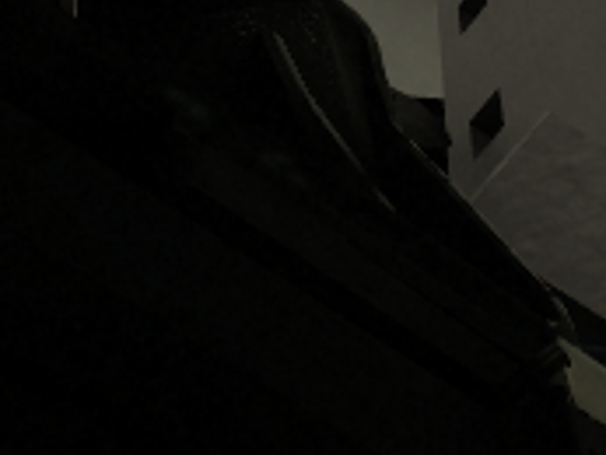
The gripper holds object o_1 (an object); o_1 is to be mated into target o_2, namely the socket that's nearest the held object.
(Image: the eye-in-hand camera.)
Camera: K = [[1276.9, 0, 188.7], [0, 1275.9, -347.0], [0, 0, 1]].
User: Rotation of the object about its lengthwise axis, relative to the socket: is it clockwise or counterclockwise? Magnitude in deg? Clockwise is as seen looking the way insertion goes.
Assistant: Hard to tell from this view: somewhere between 24 degrees clockwise and 18 degrees counterclockwise. A closer look or another angle would help.
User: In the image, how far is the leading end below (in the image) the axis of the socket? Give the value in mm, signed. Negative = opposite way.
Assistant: +5.4
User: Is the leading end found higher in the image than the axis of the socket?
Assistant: no
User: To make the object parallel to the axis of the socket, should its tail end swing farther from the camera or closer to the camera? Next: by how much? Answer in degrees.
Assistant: farther, 22 degrees
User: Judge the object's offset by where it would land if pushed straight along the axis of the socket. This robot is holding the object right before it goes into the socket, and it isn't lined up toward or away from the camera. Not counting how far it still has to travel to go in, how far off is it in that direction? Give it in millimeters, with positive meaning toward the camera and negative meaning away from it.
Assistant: -4.1 mm
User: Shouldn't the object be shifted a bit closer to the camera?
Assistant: Yes
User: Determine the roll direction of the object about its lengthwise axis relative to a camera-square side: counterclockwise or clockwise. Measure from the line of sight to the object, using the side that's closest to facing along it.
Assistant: clockwise
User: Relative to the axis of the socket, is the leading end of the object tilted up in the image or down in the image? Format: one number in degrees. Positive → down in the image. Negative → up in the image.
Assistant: -5
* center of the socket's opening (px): (486, 123)
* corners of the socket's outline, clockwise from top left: (498, 86), (504, 126), (473, 162), (469, 121)
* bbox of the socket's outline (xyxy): [469, 86, 504, 162]
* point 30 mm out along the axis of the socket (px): (336, 27)
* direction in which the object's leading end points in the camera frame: [0.77, 0.49, 0.40]
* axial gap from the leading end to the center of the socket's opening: 3.0 mm
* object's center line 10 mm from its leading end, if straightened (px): (398, 106)
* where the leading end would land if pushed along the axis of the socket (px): (462, 147)
